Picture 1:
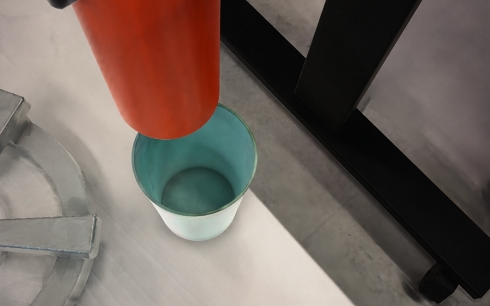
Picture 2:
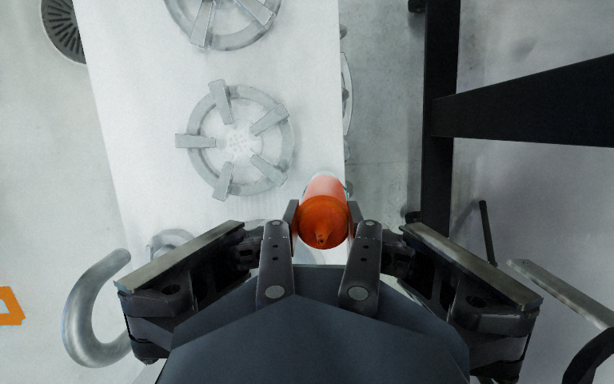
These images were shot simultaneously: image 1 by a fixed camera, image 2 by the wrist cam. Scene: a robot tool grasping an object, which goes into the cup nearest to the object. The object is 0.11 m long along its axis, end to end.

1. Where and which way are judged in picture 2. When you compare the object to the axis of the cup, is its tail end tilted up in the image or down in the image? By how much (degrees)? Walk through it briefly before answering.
Leading end at [325, 192]
50 mm back along its center line: [324, 207]
If it were straight, that would be at [325, 208]
The difference has a component of 0.6 px up in the image
At about 1.31 px/mm, that's 0.6 / 1.31 = 0.5 mm
Its tail end leans asin(0.5 / 50) = 1° that way, so its leading end points down in the image
Answer: 1° up
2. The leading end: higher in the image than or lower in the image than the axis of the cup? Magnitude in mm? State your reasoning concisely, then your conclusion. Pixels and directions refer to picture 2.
Leading end at [325, 192], cup at [324, 200]
Gap along the axis ≈ 26.7 mm
Pushed straight in, it lands at [325, 186]
Its miss has a component of 13.6 px up in the image
Scale that way ≈ 0.96 px/mm
Offset = 13.6 / 0.96 = 14.2 mm
Answer: 14.2 mm higher
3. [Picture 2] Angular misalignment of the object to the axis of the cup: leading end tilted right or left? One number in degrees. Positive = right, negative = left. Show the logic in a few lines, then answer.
Leading end at [325, 192]
50 mm back along its center line: [324, 207]
If it were straight, that would be at [325, 208]
The difference has a component of 1.2 px left
At about 1.37 px/mm, that's 1.2 / 1.37 = 0.9 mm
Its tail end leans asin(0.9 / 50) = 1° that way, so its leading end points right
Answer: 1
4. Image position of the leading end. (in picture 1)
[168, 93]
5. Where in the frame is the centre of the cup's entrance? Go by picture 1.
[195, 154]
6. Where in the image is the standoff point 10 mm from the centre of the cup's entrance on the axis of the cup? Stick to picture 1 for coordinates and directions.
[194, 144]
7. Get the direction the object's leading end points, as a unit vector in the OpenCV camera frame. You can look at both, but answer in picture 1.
[-0.05, 0.36, 0.93]
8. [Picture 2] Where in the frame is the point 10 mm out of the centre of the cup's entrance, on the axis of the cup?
[324, 202]
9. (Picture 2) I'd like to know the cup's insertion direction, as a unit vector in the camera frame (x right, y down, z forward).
[0.06, -0.23, 0.97]
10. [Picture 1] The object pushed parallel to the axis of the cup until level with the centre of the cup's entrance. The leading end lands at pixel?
[173, 126]
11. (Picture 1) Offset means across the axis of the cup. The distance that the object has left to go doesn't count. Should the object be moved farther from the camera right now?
No
